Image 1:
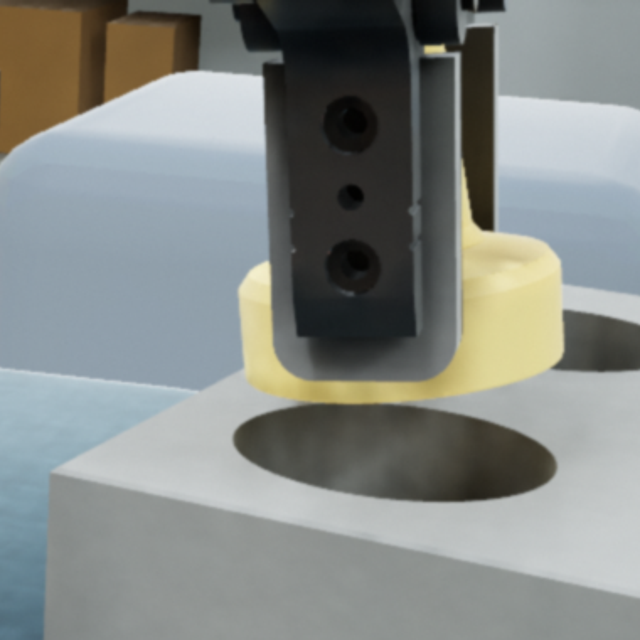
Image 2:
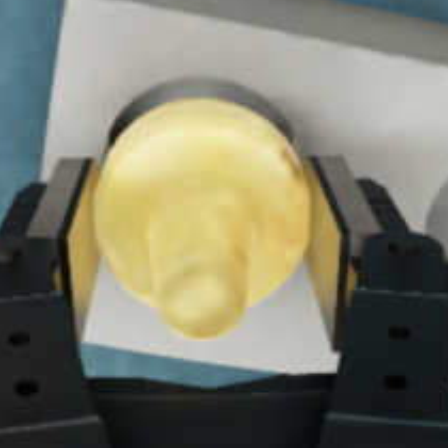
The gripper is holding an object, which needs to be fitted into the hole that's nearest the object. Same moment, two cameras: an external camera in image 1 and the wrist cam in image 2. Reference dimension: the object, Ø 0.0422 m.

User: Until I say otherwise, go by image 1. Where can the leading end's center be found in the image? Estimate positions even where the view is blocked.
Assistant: (403,366)
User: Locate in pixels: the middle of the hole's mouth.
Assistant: (394,448)
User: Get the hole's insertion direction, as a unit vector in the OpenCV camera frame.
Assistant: [-0.05, 0.94, 0.35]
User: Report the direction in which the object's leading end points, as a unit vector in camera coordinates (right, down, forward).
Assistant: [0.13, 0.95, 0.29]
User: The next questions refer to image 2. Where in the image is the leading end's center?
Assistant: (201,197)
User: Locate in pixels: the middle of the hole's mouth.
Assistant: (200,169)
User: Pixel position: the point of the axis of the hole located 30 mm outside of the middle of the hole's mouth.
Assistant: (198,248)
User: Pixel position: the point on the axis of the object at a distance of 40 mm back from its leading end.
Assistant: (202,282)
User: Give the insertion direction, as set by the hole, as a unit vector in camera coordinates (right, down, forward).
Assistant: [-0.01, -0.37, 0.93]
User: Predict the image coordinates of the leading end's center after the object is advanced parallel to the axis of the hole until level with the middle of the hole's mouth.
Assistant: (202,170)
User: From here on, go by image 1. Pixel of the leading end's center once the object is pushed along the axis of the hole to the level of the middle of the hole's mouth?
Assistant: (395,448)
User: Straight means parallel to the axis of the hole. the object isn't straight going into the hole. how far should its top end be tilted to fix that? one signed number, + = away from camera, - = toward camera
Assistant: -2°
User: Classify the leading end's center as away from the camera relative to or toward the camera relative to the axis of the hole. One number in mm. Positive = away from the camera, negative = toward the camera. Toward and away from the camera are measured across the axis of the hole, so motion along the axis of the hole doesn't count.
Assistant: 0
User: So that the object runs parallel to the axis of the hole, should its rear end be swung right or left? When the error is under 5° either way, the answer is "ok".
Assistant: right
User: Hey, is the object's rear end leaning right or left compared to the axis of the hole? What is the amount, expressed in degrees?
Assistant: left, 11°
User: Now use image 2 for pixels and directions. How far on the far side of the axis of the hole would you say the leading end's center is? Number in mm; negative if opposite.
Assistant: 0
